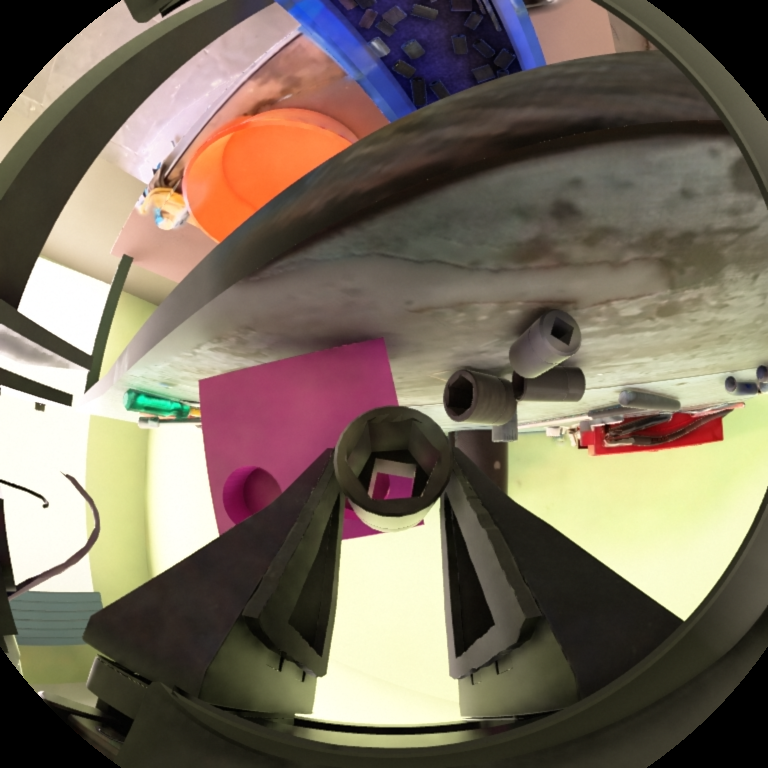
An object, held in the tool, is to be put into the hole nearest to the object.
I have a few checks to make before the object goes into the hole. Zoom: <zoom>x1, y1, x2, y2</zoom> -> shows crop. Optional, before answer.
<zoom>240, 360, 510, 630</zoom>
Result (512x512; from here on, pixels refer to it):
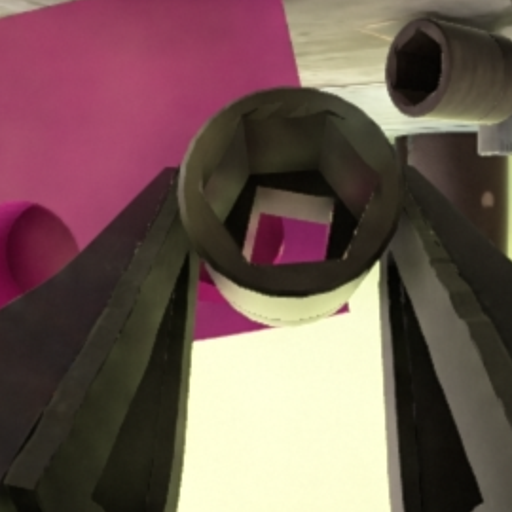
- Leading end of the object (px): [287, 250]
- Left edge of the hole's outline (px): [145, 232]
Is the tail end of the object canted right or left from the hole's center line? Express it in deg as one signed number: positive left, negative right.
-1
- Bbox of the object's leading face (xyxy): [209, 178, 365, 327]
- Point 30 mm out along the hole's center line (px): [194, 248]
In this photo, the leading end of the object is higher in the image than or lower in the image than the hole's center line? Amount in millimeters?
Lower, 0.8 mm
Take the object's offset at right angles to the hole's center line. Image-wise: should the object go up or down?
Up
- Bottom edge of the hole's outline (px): [214, 303]
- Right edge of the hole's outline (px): [284, 235]
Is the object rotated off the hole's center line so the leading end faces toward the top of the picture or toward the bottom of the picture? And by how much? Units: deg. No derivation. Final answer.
Down, 19°
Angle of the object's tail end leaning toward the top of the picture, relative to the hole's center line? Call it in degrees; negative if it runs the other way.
+19
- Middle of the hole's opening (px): [214, 235]
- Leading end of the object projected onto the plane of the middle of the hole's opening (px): [287, 239]
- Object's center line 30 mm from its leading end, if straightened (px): [288, 274]
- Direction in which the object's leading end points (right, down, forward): [0.01, 0.53, 0.85]
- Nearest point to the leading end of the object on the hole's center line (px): [198, 245]
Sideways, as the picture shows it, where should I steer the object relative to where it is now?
Further left
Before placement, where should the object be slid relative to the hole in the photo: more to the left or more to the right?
It should be slid more to the left.
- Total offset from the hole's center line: 16.4 mm
